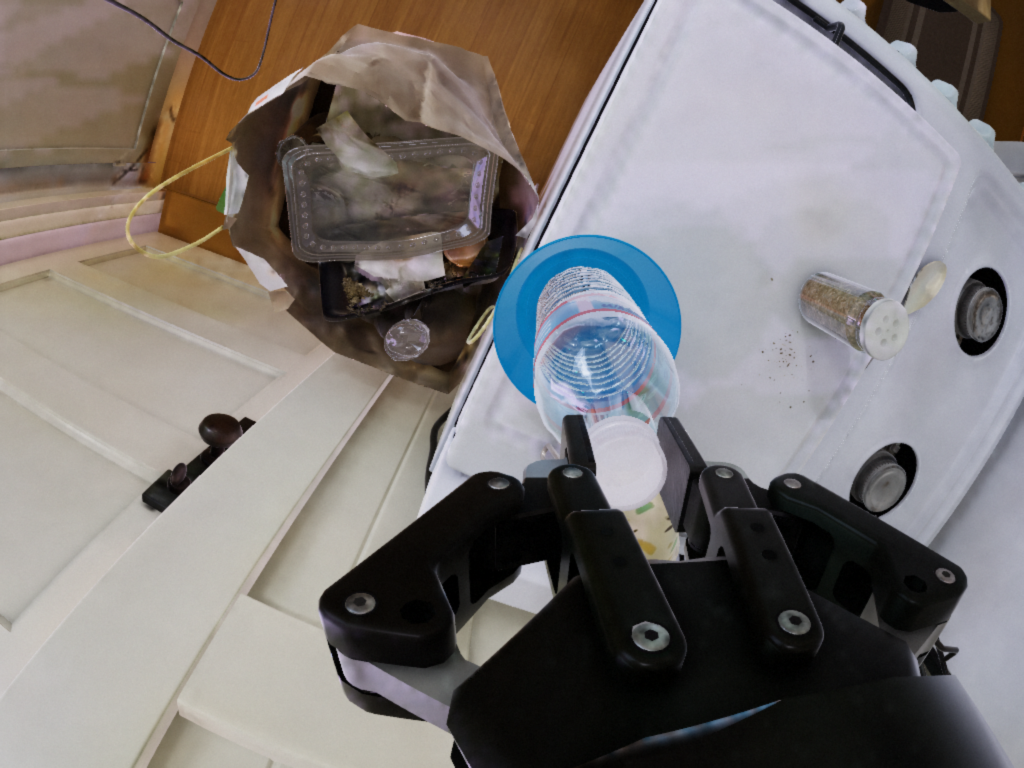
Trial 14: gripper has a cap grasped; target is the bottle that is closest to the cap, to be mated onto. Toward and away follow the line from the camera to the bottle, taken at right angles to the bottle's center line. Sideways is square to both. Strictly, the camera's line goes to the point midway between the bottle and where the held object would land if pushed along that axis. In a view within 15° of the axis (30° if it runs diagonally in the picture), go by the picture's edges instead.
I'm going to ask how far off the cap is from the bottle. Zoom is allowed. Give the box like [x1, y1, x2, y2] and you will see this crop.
[550, 360, 720, 530]
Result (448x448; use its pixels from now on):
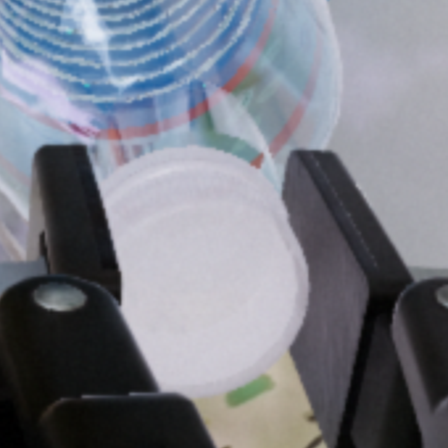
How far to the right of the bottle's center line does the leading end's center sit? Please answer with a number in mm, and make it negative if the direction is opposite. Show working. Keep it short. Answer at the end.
Leading end at (181, 250), bottle at (195, 215)
Gap along the axis ≈ 6.9 mm
Pushed straight on, it lands at (173, 224)
Its miss has a component of 24.0 px to the left
Scale that way ≈ 7.64 px/mm
Offset = 24.0 / 7.64 = 3.1 mm
=> -3.1
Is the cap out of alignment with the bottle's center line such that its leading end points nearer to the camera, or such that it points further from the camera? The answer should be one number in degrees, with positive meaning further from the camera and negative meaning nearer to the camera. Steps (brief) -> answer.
If it were straight, the cap would be seen about 31° from end-on
It's seen about 27° from end-on
Its rear end leans 31 - 27 = 4° nearer to the camera, so its leading end points further from the camera
=> 4
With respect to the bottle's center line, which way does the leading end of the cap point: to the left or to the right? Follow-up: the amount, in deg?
left, 2°
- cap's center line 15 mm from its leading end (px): (200, 305)
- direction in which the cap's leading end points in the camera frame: [0.04, -0.30, 0.95]
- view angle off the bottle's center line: 29°
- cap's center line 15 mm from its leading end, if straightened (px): (199, 313)
